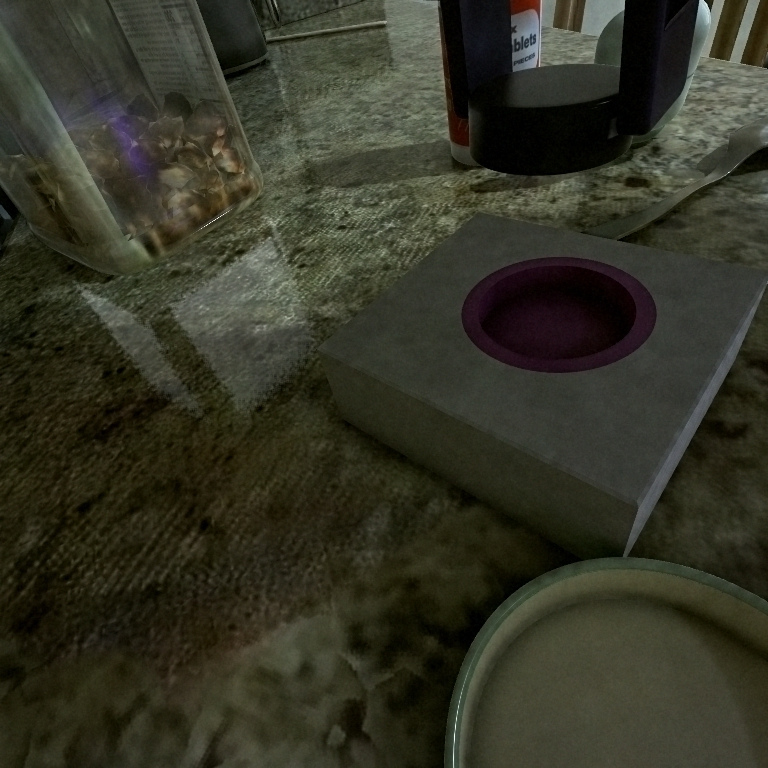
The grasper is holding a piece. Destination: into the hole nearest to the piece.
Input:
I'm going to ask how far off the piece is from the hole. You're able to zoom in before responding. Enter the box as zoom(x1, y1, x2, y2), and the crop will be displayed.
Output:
zoom(368, 20, 768, 420)
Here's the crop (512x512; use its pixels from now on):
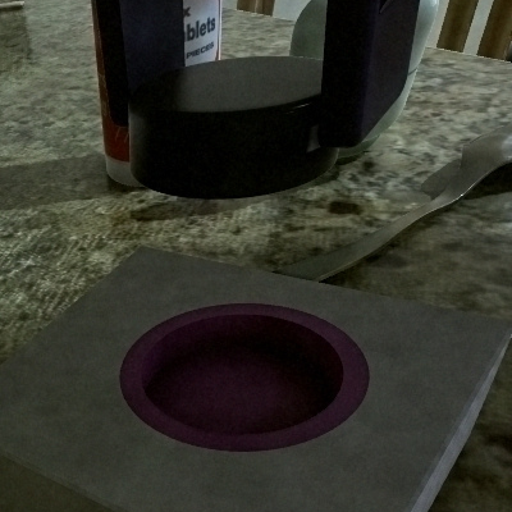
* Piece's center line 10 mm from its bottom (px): (233, 107)
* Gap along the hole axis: 34.9 mm
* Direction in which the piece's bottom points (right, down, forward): [0.14, 0.72, 0.68]
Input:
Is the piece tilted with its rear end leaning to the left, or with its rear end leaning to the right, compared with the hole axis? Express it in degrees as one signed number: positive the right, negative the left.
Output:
2
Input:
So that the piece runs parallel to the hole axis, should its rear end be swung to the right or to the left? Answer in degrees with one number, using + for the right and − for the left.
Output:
-2
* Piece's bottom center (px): (229, 161)
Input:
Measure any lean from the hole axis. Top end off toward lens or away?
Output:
away
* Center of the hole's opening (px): (237, 368)
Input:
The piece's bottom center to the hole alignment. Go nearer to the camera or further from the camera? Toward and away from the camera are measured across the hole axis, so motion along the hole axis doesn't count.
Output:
Nearer
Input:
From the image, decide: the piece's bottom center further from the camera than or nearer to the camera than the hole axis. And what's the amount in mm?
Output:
Further, 23.1 mm
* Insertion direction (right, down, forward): [0.19, 0.69, 0.70]
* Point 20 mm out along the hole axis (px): (243, 286)
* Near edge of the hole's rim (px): (235, 434)
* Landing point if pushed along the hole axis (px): (223, 309)
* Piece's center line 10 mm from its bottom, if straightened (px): (231, 108)
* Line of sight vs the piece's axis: 71 degrees
